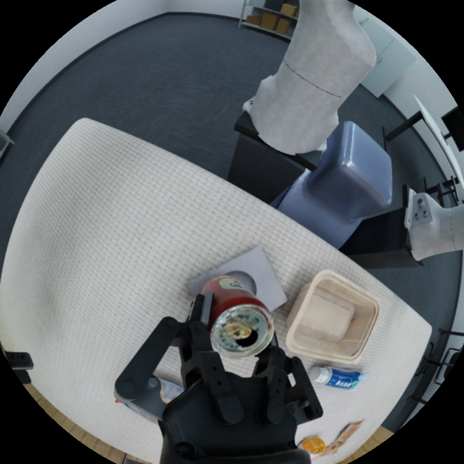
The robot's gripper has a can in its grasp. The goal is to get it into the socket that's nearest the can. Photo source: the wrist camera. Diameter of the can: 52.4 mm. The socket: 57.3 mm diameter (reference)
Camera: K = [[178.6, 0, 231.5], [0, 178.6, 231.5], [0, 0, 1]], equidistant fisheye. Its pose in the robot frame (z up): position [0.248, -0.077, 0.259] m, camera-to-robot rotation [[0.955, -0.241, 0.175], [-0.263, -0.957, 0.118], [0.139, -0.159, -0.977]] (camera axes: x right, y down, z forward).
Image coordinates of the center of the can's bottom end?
(223, 296)

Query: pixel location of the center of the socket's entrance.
(236, 291)

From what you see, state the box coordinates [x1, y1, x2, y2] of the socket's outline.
[215, 270, 256, 311]

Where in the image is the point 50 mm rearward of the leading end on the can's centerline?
(232, 314)

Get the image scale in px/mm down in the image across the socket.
0.7

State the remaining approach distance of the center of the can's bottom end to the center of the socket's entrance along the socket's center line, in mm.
Unclear when looking along the axis: about 22 to 47 mm. A look from the side would help.

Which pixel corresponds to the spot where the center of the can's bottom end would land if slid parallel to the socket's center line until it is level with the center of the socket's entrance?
(221, 291)

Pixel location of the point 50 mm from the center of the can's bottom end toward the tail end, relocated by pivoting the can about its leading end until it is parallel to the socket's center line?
(228, 306)

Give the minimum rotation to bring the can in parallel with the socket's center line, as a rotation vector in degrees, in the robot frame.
[-9, -2, 0]

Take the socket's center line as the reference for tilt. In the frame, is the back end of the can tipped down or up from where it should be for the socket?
down

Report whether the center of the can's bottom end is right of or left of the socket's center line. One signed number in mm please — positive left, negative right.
21

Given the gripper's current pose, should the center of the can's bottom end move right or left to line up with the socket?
Right

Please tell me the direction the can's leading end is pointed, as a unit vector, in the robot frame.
[-0.04, 0.16, -0.99]

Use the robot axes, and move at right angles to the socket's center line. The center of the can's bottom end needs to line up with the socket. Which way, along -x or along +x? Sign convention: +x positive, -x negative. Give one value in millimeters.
20

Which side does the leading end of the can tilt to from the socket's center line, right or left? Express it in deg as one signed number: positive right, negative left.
-4

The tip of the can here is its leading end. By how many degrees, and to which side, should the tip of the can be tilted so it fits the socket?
4° to the right
